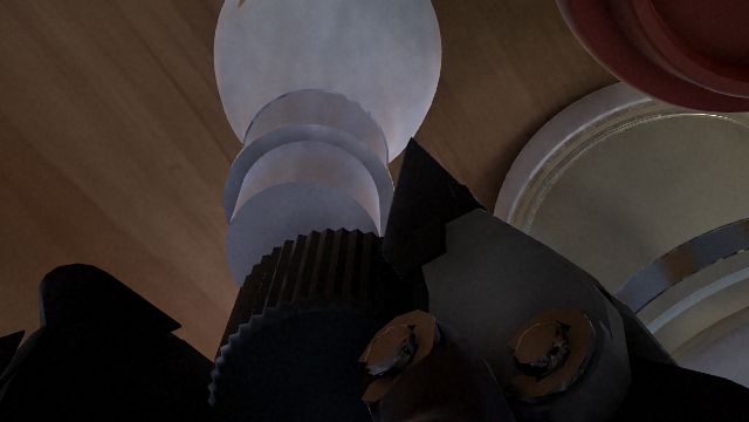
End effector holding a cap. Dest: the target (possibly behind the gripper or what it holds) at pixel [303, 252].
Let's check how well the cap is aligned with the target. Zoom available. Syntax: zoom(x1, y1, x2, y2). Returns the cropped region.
zoom(190, 32, 580, 422)
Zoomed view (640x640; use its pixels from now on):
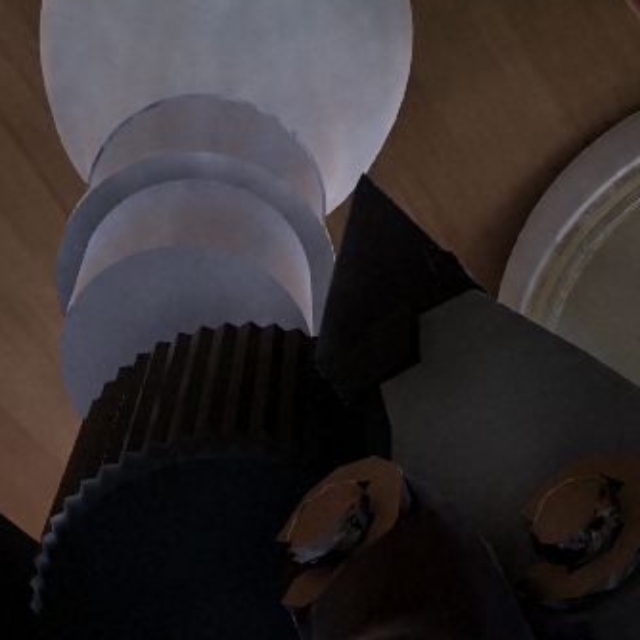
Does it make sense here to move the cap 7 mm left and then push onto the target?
Not yet. Swing the cap's back end 3° right and 2° farther from the camera, pivoting on its leading end. Then make that move, and slide it straight on.
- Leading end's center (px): (251, 482)
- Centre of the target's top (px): (186, 361)
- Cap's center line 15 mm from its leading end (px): (239, 586)
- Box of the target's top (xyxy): [57, 245, 314, 469]
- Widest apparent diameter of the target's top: 258 px
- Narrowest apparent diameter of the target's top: 223 px
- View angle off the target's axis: 30°
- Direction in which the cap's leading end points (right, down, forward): [0.03, -0.40, 0.91]
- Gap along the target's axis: 21 mm
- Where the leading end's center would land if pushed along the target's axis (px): (255, 365)
